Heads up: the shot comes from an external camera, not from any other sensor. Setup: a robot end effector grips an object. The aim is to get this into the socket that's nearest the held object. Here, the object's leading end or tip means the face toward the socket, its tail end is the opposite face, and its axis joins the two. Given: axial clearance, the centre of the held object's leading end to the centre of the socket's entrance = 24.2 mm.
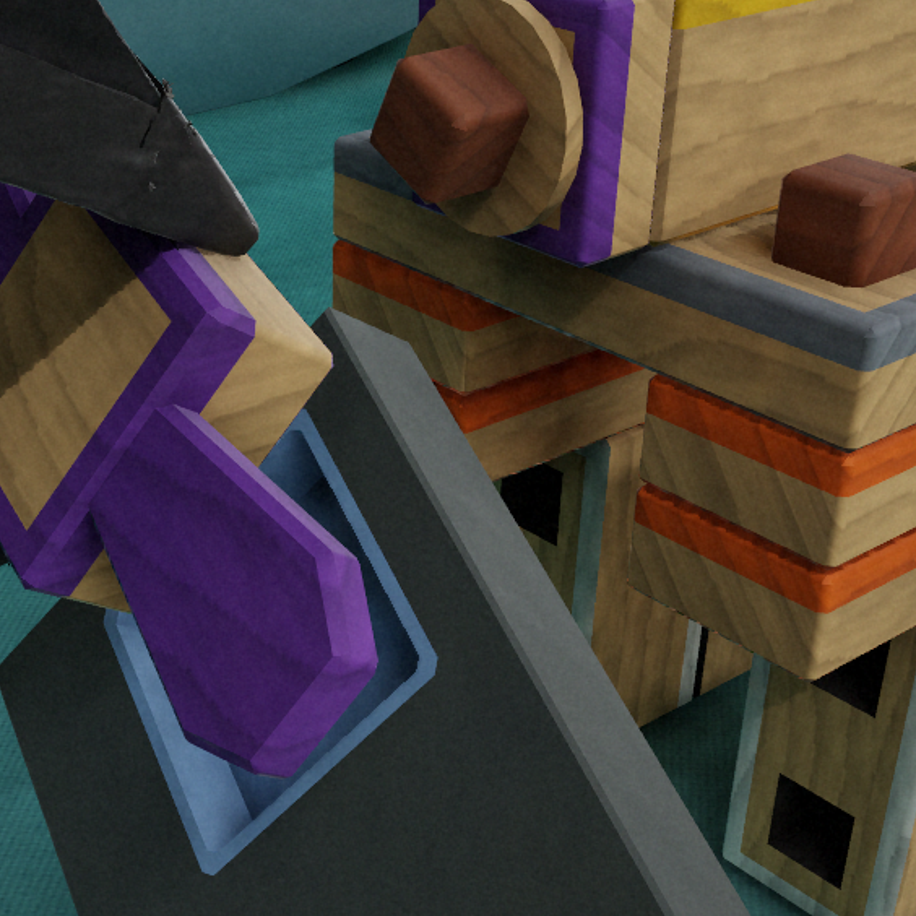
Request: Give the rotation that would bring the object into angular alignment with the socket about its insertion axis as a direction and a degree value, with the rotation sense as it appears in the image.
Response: clockwise 9 deg
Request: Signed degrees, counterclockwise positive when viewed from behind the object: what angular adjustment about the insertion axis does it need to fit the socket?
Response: -9
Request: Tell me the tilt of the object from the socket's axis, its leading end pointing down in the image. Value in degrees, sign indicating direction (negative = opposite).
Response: 0
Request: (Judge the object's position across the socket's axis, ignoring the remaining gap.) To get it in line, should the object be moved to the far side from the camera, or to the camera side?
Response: To the far side from the camera, 4.3 mm.
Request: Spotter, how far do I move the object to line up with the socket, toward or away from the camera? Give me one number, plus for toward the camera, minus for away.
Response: -4.3 mm
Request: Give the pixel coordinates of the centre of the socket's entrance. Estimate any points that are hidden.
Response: (254, 638)
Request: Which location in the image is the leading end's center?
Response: (173, 400)
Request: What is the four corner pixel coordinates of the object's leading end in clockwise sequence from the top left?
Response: (193, 185), (345, 363), (151, 625), (28, 430)
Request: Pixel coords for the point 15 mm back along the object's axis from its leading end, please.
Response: (53, 356)
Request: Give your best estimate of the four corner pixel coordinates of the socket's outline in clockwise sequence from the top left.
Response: (297, 422), (423, 664), (210, 859), (113, 617)
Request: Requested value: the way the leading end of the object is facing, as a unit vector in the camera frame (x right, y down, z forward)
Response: [0.69, 0.20, 0.70]
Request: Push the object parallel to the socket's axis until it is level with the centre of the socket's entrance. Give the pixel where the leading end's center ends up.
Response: (337, 459)
